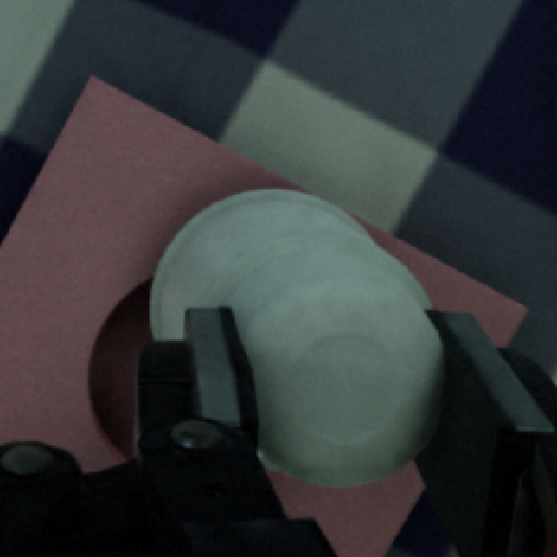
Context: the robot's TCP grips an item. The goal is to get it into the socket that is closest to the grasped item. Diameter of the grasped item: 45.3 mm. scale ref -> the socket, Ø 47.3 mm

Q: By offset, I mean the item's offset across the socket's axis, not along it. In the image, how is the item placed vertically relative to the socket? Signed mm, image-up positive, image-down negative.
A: +15.3 mm
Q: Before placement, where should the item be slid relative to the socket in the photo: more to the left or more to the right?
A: It should be slid more to the left.
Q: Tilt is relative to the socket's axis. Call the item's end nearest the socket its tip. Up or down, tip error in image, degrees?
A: Up 2.1°
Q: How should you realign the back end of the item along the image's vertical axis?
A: Tilt it up
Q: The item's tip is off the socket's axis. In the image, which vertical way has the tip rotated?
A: Up
